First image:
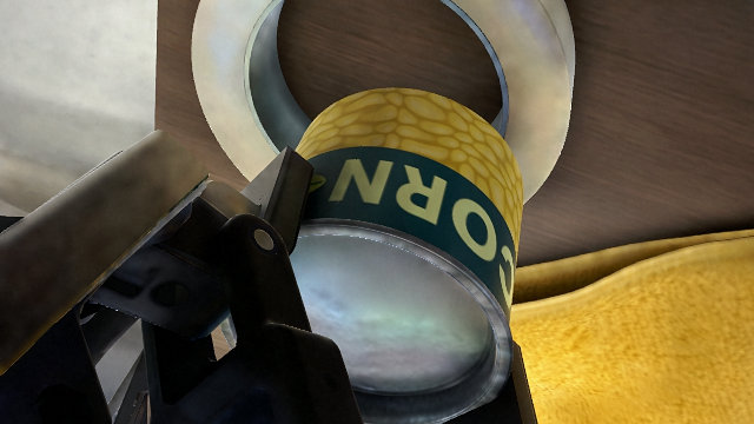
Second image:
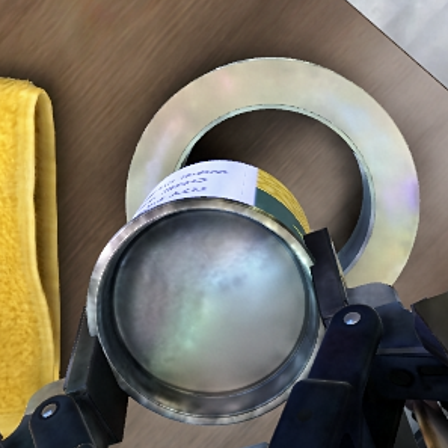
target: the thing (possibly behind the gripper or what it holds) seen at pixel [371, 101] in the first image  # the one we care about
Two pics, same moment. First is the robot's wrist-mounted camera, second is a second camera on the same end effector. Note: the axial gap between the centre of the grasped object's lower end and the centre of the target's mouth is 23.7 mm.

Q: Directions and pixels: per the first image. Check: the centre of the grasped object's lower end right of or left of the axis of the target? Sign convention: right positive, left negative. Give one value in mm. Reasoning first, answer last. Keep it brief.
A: Leading end at [406, 188], target at [371, 101]
Gap along the axis ≈ 23.7 mm
Pushed straight in, it lands at [423, 141]
Its miss has a component of 62.3 px right
Scale that way ≈ 3.37 px/mm
Offset = 62.3 / 3.37 = 18.5 mm
=> 18.5
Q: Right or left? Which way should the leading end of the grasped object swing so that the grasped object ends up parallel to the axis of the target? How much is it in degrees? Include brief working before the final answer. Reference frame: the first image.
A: Leading end at [406, 188]
50 mm back along its center line: [365, 320]
If it were straight, that would be at [361, 320]
The difference has a component of 3.4 px right
At about 4.44 px/mm, that's 3.4 / 4.44 = 0.8 mm
Its tail end leans asin(0.8 / 50) = 1° that way, so its leading end points left
=> right, 1°
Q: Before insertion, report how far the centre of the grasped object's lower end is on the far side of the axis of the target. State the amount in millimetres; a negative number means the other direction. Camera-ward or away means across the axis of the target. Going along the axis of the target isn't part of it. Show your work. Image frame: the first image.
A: The first image: leading end at [406, 188], target at [371, 101]
The second image: leading end at [221, 247], target at [270, 207]
Let g be the gap along the axis, d the offset away from the first image's camera, and s the offset to the right in the first image
s ≈ 18.5 mm
In the first image it looks 17.2 mm out along the axis: 0.56 g + 0.83 d - 0.06 s = 17.2
In the second image it looks 14.1 mm out along the axis: 0.26 g - 0.7 d + 0.67 s = 14.1
Solving: g = 23.4 mm, d = 6.3 mm
=> 6.3
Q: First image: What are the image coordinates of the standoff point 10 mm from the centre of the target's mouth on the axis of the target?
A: [363, 119]
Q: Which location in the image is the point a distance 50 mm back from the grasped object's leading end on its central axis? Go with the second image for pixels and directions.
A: [208, 306]
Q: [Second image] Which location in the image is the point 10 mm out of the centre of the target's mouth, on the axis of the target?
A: [270, 214]
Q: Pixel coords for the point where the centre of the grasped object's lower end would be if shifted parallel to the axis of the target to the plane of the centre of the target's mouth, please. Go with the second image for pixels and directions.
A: [225, 228]
